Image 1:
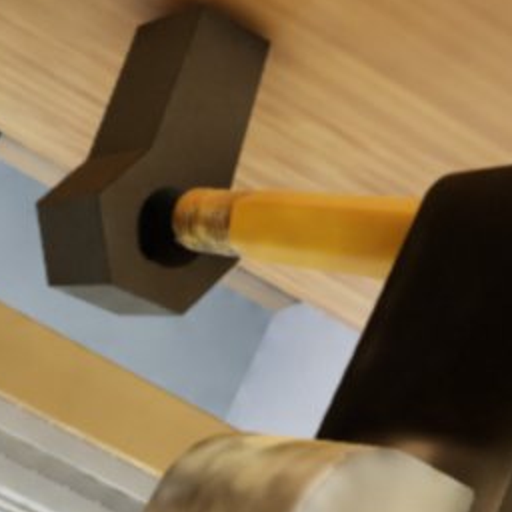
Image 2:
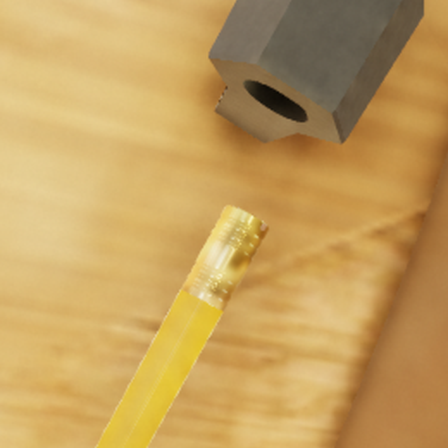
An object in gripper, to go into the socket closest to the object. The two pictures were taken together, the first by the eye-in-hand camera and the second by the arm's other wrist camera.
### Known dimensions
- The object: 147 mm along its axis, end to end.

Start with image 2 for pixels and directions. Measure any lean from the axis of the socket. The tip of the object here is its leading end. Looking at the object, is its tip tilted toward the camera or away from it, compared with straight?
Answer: away
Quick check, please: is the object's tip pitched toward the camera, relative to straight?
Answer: No
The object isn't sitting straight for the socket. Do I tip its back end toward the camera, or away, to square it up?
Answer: Away
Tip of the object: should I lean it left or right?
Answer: Right.
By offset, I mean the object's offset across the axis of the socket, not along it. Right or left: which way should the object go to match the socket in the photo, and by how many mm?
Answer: Left, 5 mm
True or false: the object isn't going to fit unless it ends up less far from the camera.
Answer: False
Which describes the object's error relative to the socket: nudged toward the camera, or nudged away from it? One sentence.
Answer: It's nudged toward the camera.
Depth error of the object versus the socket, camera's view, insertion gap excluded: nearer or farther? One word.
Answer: nearer
